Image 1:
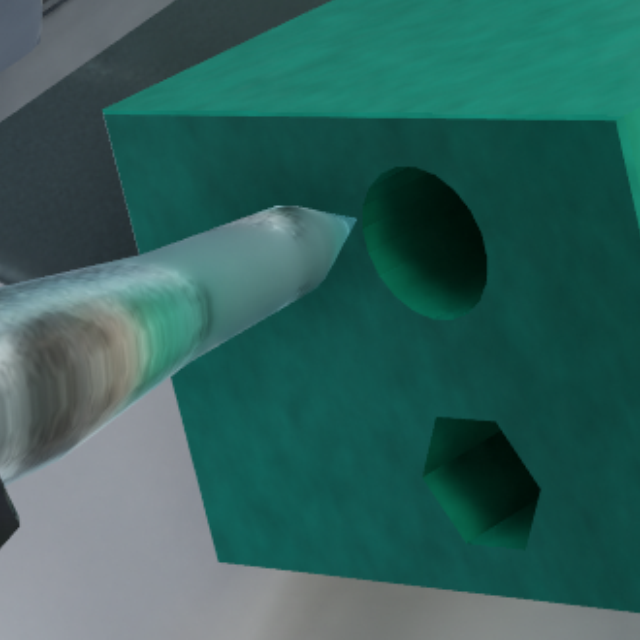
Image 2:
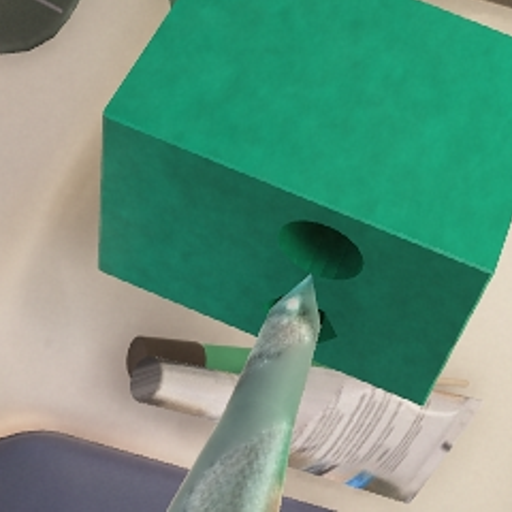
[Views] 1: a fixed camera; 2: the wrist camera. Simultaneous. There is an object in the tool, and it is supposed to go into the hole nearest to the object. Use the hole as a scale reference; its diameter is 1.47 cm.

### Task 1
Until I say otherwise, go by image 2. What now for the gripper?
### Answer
Swing the object's back end 4 degrees left and 4 degrees farther from the camera, pivoting on its leading end. Shift the object 5.4 mm farther from the camera. Then slide it straight in.
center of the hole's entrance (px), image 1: (424, 243)
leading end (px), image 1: (357, 218)
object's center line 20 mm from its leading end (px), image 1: (211, 286)
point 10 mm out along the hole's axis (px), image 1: (350, 283)
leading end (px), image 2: (311, 273)
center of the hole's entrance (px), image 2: (320, 250)
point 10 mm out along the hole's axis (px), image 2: (298, 300)
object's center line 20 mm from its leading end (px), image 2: (272, 381)
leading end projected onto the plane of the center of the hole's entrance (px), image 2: (329, 234)
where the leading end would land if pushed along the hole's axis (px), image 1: (415, 187)
